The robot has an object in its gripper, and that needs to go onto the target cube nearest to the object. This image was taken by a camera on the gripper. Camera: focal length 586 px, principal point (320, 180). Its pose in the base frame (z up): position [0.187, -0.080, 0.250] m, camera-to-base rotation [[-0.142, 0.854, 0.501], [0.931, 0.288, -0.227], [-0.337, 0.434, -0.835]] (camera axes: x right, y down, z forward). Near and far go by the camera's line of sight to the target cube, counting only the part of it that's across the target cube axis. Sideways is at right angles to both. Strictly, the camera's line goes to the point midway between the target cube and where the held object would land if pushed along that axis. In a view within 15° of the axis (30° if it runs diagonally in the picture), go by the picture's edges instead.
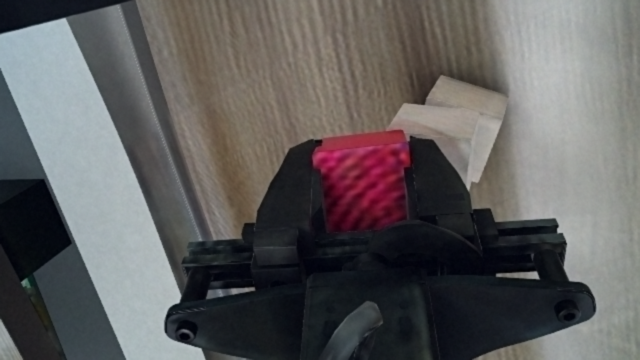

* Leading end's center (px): (366, 174)
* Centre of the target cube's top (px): (424, 173)
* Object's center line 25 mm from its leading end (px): (365, 192)
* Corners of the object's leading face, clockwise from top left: (320, 138), (403, 128), (411, 210), (330, 218)
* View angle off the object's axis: 13°
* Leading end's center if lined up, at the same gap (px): (417, 189)
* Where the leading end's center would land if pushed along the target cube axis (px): (376, 159)
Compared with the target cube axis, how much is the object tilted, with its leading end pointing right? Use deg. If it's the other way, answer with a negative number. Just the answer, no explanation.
-8
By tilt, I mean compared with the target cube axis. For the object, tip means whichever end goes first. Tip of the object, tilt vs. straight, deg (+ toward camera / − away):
-19°
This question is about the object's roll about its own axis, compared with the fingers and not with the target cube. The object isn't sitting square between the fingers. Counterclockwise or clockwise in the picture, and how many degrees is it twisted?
Counterclockwise, 2°
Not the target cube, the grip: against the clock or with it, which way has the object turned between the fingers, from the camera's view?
against
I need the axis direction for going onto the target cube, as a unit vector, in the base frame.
[0.00, 0.00, -1.00]
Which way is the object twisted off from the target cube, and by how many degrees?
Counterclockwise, 10°
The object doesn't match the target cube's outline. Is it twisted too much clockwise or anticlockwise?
anticlockwise
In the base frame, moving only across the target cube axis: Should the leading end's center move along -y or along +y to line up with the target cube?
+y
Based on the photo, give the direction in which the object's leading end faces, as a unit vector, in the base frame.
[0.28, -0.20, -0.94]
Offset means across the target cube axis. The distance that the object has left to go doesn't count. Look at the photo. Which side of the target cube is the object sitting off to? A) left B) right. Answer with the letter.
A
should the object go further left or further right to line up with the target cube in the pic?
further right
